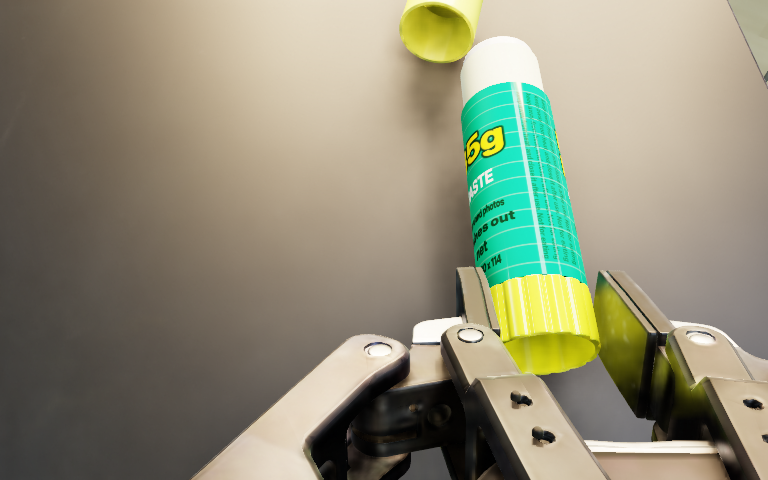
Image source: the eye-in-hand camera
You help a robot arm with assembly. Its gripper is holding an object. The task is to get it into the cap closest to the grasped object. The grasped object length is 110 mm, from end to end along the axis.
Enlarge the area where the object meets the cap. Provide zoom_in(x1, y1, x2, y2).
zoom_in(270, 0, 620, 350)
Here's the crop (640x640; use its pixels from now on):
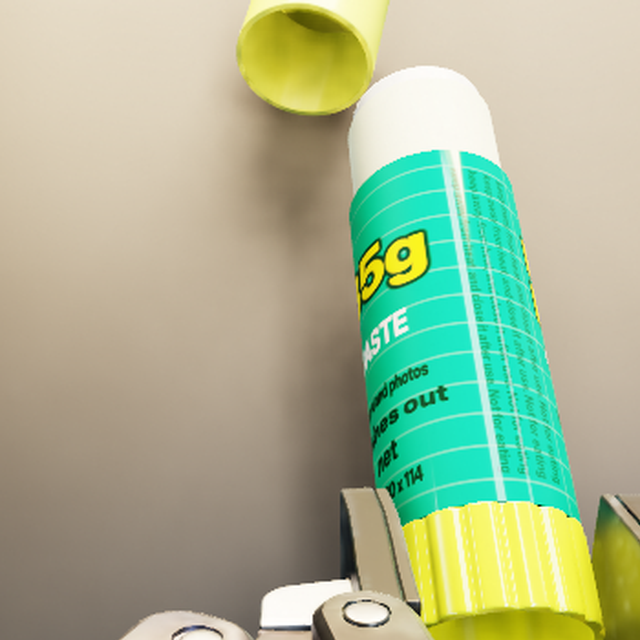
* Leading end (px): (416, 115)
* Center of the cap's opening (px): (303, 62)
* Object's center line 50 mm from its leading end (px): (447, 319)
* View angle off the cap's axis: 41 degrees
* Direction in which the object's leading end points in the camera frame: [-0.01, -0.84, 0.54]
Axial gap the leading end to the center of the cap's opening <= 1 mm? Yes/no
No
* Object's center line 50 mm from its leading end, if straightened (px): (374, 316)
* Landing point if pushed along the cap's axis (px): (433, 33)
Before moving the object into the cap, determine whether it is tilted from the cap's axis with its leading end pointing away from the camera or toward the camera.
Away
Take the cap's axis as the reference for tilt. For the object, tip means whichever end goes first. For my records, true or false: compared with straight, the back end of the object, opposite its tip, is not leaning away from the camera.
True
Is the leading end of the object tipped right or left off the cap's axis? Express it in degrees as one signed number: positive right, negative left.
-14
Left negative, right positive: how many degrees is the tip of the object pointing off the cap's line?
-14°
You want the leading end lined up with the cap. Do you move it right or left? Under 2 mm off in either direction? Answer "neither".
Left
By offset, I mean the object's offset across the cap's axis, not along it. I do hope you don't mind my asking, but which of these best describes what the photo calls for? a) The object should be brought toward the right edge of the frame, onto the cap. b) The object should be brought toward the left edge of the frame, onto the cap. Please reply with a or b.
b
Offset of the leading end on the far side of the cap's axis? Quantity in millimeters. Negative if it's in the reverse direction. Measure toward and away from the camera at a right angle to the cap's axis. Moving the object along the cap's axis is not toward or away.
-14.8
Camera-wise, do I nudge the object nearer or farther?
farther
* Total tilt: 14 degrees
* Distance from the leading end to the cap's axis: 29.0 mm
